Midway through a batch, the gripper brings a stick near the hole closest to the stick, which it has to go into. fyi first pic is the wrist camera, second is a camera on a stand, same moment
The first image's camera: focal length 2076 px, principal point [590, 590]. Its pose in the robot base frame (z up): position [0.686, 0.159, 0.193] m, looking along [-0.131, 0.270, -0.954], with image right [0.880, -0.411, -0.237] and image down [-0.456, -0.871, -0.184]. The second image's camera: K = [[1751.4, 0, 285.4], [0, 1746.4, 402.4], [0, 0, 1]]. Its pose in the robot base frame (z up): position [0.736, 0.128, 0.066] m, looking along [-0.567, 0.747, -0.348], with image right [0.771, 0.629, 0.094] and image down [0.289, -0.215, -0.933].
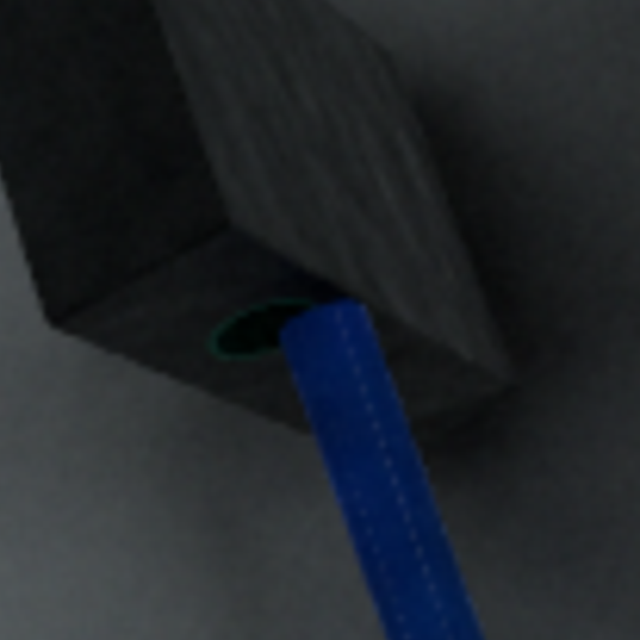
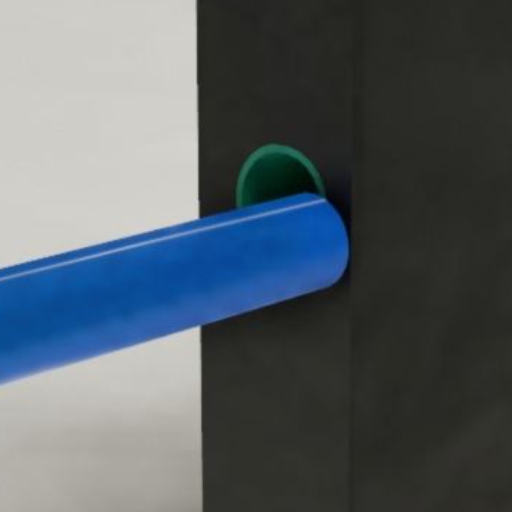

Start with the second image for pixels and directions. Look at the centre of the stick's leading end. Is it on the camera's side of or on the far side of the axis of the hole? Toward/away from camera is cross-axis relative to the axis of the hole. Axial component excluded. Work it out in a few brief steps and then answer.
The second image: leading end at [312, 240], hole at [280, 205]
The first image: leading end at [322, 322], hole at [265, 329]
Let g be the gap along the axis, d the offset away from the second image's camera, and s the offset downward in the second image
s ≈ 3.4 mm
In the second image it looks -2.1 mm out along the axis: 0.7 g + 0.72 d - 0.01 s = -2.1
In the first image it looks 5.0 mm across the axis (right is positive): -0.8 d + 0.59 s = 5.0
Solving: g = 0.9 mm, d = -3.7 mm
=> camera's side
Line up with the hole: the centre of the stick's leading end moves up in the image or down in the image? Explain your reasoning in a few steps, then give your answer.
Leading end at [312, 240], hole at [280, 205]
Gap along the axis ≈ 0.8 mm
Pushed straight in, it lands at [319, 239]
Its miss has a component of 40.5 px down in the image
Scale that way ≈ 12.07 px/mm
Offset = 40.5 / 12.07 = 3.4 mm
=> up
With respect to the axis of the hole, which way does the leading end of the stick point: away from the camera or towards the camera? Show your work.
If it were straight, the stick would be seen about 43° from end-on
It's seen about 46° from end-on
Its tail end leans 46 - 43 = 3° away from the camera, so its leading end points towards the camera
=> towards
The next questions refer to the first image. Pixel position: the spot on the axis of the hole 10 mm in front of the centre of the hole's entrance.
[300, 429]
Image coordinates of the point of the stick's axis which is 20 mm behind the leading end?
[398, 528]
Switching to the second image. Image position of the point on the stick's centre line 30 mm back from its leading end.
[20, 323]
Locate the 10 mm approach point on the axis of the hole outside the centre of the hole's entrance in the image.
[194, 219]
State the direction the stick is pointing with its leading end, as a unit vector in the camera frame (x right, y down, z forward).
[0.70, -0.26, 0.67]
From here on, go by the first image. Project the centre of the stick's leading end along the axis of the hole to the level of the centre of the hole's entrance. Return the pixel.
[319, 314]
